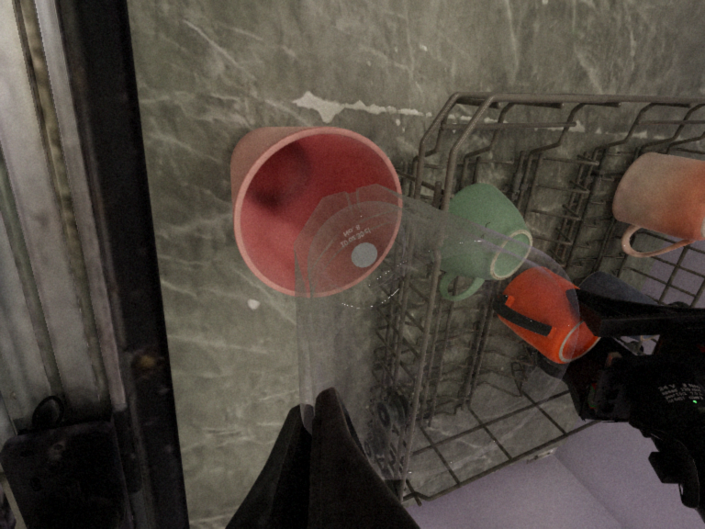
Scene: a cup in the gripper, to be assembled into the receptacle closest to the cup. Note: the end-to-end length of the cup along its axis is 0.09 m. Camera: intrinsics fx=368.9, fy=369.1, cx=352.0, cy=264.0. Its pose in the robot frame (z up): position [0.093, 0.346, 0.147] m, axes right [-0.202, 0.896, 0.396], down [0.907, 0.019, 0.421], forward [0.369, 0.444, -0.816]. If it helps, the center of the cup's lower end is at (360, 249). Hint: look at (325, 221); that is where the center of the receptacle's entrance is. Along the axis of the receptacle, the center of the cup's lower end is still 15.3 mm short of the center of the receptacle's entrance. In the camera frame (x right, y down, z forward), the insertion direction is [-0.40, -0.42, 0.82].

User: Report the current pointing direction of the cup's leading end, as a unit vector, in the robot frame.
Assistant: [-0.02, 0.14, -0.99]

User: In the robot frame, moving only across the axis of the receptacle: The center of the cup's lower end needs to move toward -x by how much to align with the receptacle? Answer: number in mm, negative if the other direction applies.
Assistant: 8.6

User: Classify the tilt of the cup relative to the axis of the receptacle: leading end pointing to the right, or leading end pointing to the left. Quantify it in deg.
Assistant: Right, 8°

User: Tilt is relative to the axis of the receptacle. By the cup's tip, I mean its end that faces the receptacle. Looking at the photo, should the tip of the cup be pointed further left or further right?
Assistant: It should be pointed further left.

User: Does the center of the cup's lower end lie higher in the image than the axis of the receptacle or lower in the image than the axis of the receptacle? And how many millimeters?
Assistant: Lower, 11.5 mm

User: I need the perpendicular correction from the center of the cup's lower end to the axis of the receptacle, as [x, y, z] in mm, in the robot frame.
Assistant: [-8.6, -14.4, 0.0]

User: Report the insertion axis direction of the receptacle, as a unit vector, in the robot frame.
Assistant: [0.00, 0.00, -1.00]

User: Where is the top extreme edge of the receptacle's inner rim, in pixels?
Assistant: (322, 133)

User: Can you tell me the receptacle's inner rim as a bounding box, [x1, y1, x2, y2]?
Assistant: [240, 134, 397, 293]

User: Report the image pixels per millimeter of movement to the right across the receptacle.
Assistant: 1.9

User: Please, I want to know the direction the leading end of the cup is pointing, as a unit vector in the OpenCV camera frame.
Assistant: [-0.26, -0.43, 0.86]

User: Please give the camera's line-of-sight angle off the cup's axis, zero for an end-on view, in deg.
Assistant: 29°

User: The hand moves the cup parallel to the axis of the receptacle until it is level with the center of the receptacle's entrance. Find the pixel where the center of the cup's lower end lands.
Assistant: (348, 238)
